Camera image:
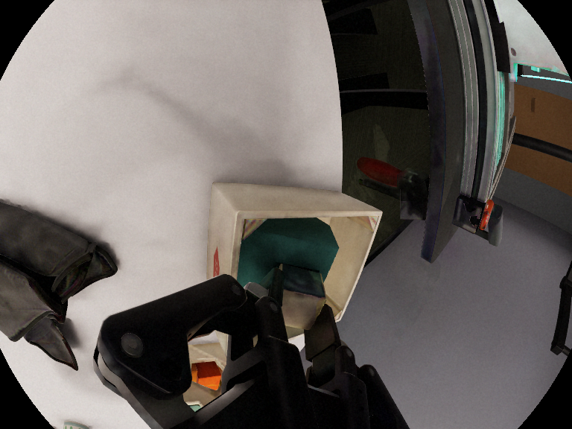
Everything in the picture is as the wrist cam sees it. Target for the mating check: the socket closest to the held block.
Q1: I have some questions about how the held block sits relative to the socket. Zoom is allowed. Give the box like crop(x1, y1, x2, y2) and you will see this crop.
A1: crop(250, 240, 350, 340)
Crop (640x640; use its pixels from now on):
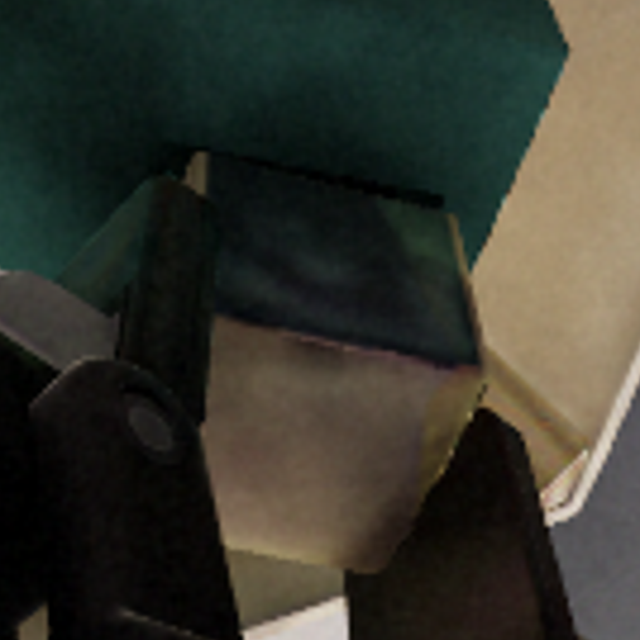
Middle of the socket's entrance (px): x=265, y=278
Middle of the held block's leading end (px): x=286, y=287
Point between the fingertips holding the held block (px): x=287, y=359
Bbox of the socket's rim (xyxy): [96, 138, 447, 395]
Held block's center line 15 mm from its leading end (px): x=289, y=373
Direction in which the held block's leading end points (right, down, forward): [0.01, -0.30, 0.95]
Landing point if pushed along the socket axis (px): x=284, y=262
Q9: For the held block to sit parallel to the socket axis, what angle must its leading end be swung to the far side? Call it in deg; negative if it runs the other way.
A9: -5.1
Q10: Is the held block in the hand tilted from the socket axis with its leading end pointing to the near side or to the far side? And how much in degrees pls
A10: 5.1° to the far side
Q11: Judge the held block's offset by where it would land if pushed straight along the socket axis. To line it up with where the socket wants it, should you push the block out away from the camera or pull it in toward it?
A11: Push out
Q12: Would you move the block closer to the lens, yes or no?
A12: No
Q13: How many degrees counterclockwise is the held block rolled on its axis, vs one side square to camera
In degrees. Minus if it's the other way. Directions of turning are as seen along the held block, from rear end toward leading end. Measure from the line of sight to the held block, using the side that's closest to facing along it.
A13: -19.6
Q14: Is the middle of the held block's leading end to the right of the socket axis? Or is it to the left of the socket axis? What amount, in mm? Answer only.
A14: 2.3 mm right
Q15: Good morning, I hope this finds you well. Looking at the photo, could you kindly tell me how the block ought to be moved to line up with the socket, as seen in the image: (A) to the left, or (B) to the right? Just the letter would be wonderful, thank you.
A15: A
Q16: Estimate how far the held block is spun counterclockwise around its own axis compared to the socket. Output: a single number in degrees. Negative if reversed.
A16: -2.2
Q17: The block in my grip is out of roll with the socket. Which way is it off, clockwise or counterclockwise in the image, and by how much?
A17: Clockwise, by 2.2°.
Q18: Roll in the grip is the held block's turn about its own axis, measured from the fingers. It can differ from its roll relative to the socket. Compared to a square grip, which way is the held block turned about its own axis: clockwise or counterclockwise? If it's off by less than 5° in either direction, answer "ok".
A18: Counterclockwise
